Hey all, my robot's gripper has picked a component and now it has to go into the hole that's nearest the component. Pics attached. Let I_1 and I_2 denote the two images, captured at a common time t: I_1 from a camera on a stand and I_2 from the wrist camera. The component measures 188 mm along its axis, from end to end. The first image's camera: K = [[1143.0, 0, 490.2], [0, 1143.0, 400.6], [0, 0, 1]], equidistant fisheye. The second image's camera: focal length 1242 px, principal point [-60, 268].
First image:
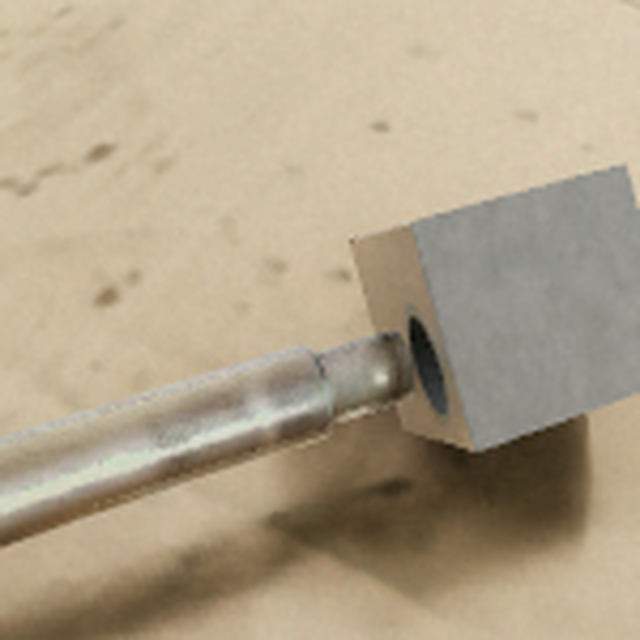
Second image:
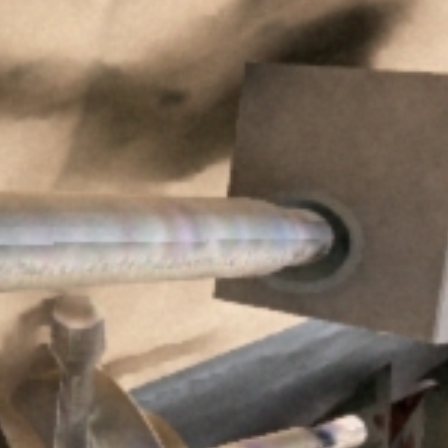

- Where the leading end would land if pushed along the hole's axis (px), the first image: [423, 357]
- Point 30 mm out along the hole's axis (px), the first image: [265, 419]
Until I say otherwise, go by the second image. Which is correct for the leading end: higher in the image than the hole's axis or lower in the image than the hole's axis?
Higher
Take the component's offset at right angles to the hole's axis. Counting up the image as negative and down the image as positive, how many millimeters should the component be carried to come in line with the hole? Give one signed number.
+1 mm
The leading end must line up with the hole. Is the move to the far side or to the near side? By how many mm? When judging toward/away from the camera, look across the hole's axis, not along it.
Far side, 2 mm
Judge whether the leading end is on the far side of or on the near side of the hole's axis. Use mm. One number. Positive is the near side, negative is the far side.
2
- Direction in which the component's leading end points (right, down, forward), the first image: [0.89, -0.29, 0.35]
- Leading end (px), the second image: [297, 236]
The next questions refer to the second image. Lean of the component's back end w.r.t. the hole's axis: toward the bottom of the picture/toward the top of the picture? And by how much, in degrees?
Down, 1°
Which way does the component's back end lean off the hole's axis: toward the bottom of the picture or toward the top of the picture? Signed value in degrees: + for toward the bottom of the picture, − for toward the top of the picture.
1
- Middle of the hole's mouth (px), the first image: [427, 366]
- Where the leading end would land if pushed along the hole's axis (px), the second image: [307, 236]
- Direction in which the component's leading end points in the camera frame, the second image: [0.68, -0.03, 0.74]
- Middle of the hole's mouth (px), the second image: [297, 241]
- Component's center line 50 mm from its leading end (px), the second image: [123, 241]
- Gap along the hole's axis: 4 mm
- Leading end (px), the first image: [404, 363]
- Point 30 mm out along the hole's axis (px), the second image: [201, 239]
